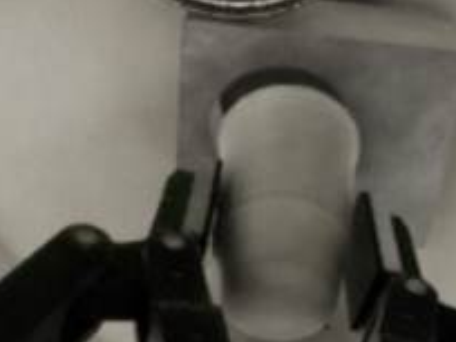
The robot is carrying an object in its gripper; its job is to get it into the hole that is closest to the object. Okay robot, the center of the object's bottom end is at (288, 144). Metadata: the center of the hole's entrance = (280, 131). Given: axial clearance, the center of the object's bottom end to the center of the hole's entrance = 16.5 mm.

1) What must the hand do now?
Swing the object's tail end 5° toward the camera, pivoting on its leading end. Shift the object 3 mm left and 5 mm away from the camera. Then guide it straight in.
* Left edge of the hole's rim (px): (209, 125)
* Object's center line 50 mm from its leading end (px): (283, 253)
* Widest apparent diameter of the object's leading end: 141 px
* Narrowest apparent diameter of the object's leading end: 113 px
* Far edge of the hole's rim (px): (276, 189)
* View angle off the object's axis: 36°
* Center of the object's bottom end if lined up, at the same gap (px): (278, 155)
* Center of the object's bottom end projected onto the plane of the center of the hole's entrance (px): (290, 120)
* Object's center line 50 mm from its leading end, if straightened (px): (283, 240)
